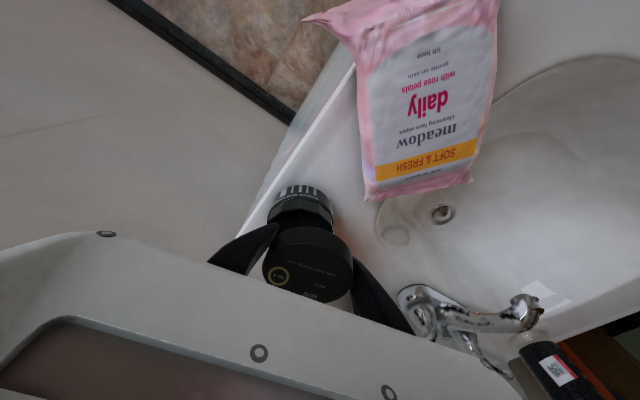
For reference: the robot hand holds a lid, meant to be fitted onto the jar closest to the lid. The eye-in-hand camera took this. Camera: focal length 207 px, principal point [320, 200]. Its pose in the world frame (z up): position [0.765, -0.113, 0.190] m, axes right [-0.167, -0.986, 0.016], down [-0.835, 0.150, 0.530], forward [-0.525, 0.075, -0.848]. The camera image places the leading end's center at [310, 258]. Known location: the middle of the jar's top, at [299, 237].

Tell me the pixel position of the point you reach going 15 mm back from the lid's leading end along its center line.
[307, 272]

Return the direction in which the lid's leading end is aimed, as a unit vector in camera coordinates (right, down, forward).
[0.10, -0.52, 0.85]

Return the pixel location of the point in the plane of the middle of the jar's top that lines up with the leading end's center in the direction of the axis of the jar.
[310, 241]

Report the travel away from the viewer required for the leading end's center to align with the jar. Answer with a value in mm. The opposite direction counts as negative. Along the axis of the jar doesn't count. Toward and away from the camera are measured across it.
-4.9

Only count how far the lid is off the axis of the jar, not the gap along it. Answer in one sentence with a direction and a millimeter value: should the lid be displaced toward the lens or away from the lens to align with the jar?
It should be displaced 4.9 mm toward the lens.

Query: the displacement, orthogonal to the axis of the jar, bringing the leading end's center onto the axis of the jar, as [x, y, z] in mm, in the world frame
[7.6, 9.6, 0.0]

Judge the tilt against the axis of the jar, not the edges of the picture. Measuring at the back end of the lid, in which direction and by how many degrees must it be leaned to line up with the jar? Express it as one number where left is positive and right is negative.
-6.6°

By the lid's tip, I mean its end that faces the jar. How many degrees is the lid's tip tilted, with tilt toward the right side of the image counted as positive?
6.6°

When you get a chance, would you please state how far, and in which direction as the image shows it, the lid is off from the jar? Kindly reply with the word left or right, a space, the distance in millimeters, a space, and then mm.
right 11.2 mm

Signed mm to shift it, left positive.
11.2 mm

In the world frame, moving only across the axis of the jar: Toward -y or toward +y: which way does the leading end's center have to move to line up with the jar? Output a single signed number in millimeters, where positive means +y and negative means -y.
+9.6
